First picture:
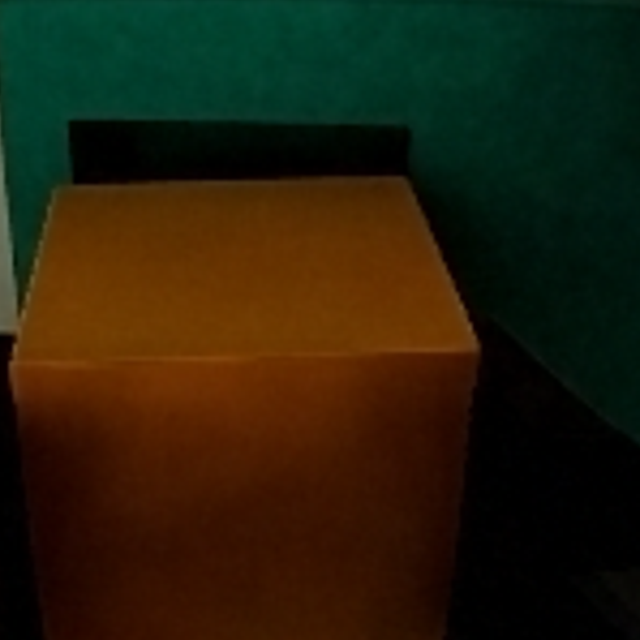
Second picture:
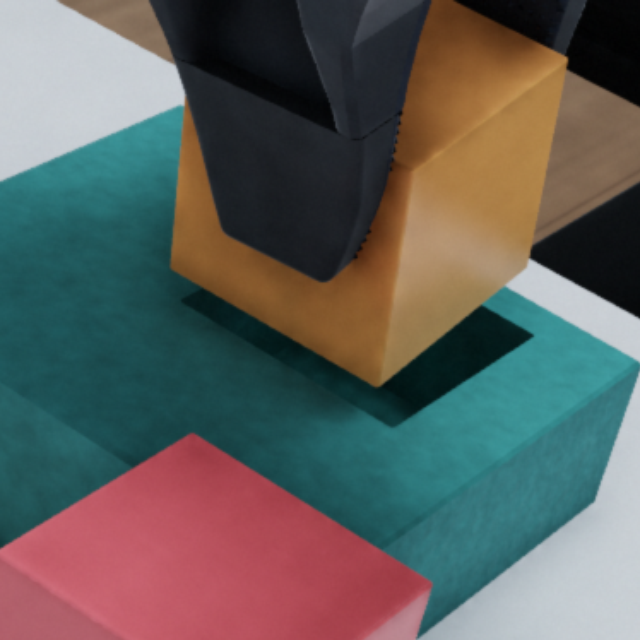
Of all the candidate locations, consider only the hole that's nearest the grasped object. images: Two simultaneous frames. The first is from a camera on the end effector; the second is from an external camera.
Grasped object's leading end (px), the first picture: (235, 333)
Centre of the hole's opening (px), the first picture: (240, 278)
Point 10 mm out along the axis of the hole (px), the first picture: (229, 316)
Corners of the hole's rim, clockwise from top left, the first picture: (67, 119), (412, 126), (398, 426), (91, 409)
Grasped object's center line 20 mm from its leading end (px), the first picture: (240, 425)
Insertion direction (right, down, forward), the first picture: [0.17, -0.43, 0.89]
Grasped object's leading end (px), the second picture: (350, 269)
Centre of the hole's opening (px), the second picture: (360, 318)
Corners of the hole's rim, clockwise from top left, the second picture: (178, 300), (332, 220), (535, 335), (392, 429)
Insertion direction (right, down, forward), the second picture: [-0.22, 0.82, 0.53]
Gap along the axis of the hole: 7.2 mm
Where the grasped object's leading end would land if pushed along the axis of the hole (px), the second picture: (340, 307)
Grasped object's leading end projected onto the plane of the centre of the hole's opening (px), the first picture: (242, 306)

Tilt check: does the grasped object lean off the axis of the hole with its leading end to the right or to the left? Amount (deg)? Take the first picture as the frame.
Left, 9°

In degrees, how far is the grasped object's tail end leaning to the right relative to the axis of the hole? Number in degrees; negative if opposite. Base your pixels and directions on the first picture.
9

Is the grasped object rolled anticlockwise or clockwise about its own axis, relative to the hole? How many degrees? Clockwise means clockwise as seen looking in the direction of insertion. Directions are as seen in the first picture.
0°

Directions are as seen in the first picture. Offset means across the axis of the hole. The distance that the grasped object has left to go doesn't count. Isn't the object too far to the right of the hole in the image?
Yes

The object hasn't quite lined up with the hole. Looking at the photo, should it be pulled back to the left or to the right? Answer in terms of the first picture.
It should be pulled back to the left.
